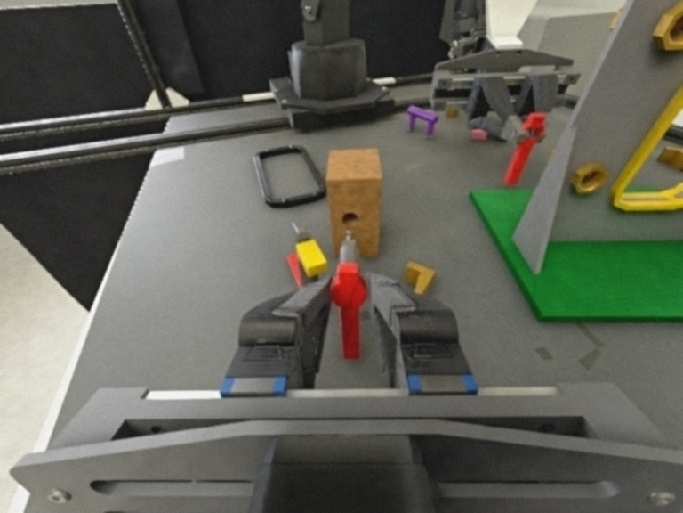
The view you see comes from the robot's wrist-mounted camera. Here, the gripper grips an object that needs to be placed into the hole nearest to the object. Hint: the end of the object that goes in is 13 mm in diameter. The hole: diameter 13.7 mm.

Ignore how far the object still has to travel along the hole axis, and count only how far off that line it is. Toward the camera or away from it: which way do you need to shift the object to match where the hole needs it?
Toward
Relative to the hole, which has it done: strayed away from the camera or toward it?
away
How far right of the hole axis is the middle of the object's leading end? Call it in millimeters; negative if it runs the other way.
-0.5
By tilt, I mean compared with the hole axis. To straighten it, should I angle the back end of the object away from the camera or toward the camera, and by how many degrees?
Away from the camera, 12 degrees
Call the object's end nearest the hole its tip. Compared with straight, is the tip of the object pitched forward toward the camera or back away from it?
The tip is pitched back away from the camera.
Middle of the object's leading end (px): (349, 235)
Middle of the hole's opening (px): (350, 219)
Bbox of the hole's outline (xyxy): [341, 212, 358, 226]
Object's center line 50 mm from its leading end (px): (349, 271)
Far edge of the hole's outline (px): (350, 226)
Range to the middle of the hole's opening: 23.5 cm
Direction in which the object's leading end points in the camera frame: [0.03, -0.52, 0.85]
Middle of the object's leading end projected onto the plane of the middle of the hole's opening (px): (349, 221)
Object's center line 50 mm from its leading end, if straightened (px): (349, 283)
